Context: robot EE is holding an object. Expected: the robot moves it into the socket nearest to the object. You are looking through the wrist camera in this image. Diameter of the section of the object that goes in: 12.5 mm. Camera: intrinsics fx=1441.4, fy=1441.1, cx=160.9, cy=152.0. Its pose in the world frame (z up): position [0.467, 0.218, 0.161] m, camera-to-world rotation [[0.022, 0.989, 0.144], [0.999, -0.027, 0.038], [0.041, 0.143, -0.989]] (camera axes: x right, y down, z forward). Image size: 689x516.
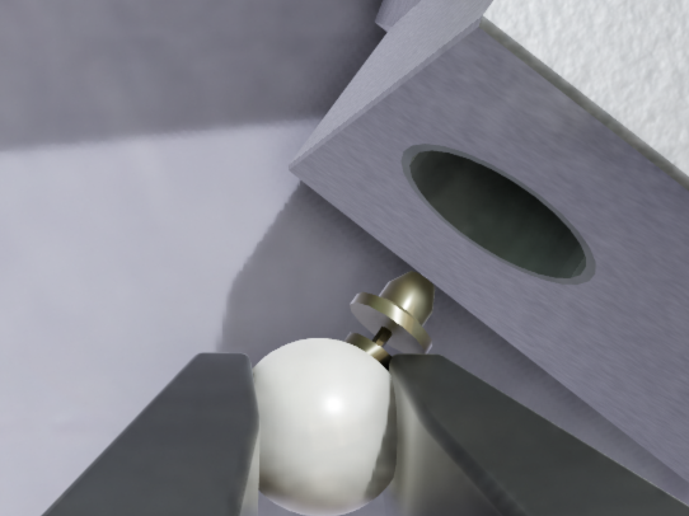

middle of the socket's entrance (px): (495, 215)
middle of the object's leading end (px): (423, 278)
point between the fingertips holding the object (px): (300, 419)
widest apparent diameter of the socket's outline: 204 px
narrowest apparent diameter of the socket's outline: 72 px
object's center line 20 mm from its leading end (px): (273, 492)
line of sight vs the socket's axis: 69°
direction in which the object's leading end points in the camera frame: [0.60, -0.76, 0.27]
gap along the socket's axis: 11.2 mm
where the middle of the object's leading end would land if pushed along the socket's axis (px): (500, 167)
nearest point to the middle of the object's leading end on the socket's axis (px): (423, 320)
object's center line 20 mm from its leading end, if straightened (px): (273, 493)

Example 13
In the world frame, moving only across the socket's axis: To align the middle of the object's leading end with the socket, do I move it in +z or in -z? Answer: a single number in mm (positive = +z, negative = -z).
-7.8

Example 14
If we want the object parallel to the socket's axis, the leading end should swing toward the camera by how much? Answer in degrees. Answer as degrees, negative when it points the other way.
1

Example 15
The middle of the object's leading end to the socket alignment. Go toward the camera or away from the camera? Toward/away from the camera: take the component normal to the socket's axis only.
away

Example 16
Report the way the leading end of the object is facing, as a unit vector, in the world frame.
[-0.70, 0.63, -0.35]

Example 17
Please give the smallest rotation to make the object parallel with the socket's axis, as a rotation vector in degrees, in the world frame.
[0, 0, 0]

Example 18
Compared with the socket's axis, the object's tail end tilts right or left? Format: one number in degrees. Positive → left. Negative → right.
0
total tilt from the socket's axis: 1°
